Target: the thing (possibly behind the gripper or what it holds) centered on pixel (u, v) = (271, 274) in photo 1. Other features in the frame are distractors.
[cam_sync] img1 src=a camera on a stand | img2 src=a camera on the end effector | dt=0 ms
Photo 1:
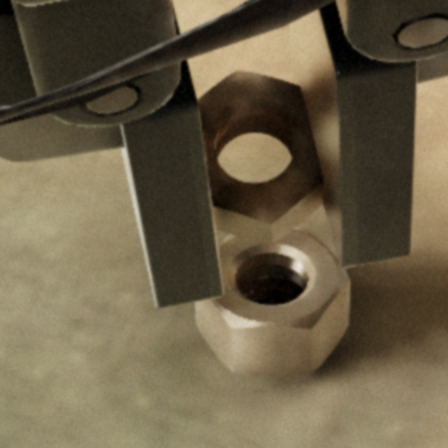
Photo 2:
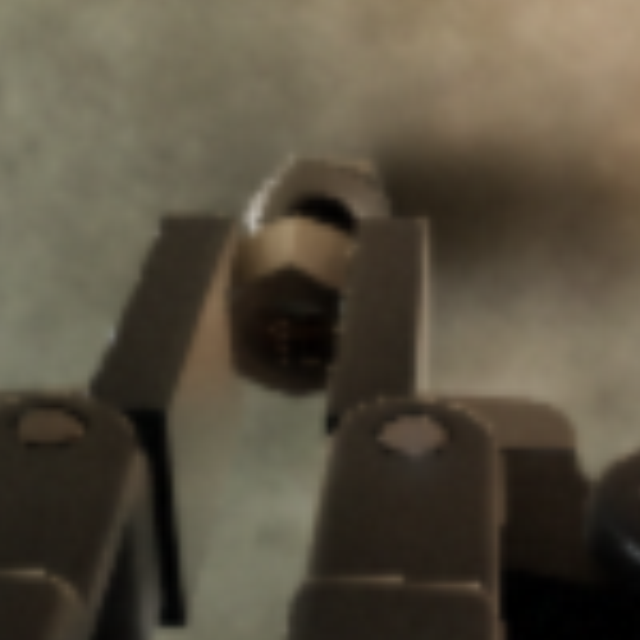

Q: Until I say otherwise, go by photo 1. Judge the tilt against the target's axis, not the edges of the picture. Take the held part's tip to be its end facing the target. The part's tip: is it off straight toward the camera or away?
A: Away, by 27°.
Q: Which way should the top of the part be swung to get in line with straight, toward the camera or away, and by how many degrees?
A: Away from the camera, 27°
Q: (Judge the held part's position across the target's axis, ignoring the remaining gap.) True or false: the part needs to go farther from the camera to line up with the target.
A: True
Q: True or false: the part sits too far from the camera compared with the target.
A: False
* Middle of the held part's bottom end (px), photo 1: [254, 170]
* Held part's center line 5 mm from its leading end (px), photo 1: [254, 155]
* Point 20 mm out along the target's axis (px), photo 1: [270, 141]
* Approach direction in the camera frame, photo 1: [0.19, 0.69, 0.69]
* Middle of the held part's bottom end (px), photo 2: [301, 279]
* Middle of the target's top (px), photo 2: [322, 230]
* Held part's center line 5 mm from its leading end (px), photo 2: [296, 312]
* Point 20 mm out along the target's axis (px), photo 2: [321, 266]
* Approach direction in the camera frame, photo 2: [-0.03, 0.00, 1.00]
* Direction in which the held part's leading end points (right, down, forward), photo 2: [0.06, -0.45, 0.89]
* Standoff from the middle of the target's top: 17.9 mm
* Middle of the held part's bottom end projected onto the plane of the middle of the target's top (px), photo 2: [304, 246]
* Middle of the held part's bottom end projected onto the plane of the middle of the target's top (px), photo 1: [256, 288]
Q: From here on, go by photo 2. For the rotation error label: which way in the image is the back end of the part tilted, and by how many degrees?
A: Left, 5°
